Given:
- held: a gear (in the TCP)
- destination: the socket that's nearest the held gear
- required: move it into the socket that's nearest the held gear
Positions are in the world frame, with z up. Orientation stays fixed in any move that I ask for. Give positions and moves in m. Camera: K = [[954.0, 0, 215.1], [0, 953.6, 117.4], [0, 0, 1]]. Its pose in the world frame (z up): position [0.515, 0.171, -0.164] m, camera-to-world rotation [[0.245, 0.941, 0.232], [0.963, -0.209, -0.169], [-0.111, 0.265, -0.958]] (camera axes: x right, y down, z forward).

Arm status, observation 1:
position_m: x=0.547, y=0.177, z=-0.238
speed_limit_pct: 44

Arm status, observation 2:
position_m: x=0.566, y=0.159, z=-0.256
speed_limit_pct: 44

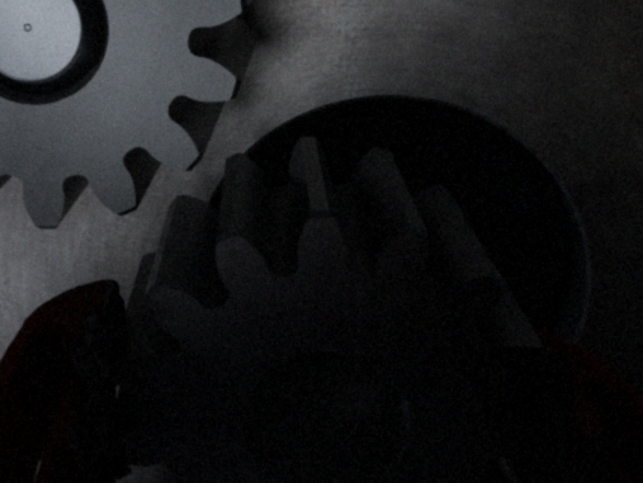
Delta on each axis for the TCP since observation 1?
x=0.019, y=-0.018, z=-0.018
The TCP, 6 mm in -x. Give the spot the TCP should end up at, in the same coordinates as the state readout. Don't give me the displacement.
x=0.560, y=0.159, z=-0.256
